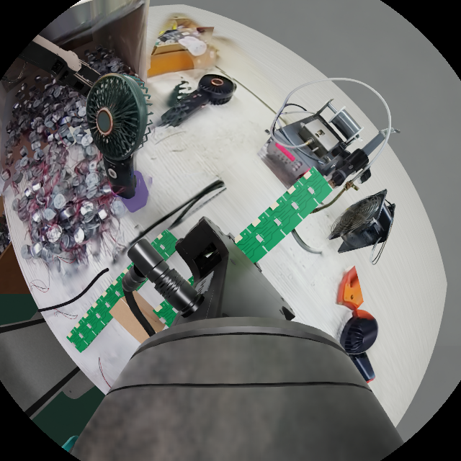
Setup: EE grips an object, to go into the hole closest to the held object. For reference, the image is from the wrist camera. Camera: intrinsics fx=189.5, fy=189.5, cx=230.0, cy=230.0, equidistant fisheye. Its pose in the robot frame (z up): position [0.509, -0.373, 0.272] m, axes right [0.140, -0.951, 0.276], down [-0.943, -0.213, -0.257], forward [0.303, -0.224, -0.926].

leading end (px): [161, 320]
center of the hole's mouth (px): [143, 311]
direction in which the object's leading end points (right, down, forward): [-0.74, 0.67, 0.08]
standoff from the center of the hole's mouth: 3.2 mm
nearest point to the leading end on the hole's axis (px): [145, 309]
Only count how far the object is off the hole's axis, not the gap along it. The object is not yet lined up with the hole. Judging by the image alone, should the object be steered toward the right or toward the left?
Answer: Toward the left
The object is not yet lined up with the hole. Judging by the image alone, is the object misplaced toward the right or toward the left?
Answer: Toward the right
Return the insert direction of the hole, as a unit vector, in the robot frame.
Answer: [-0.82, 0.52, -0.24]
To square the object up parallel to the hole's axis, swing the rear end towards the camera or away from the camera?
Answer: away
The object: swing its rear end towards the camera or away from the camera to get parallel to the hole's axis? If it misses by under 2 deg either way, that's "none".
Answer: away
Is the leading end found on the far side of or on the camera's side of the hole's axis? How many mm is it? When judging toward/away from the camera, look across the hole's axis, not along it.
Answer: Unclear from this view: probably between 6.0 mm to the far side and 17.0 mm to the far side. A closer look or another angle would help.
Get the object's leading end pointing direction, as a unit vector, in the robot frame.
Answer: [-0.71, 0.54, -0.45]
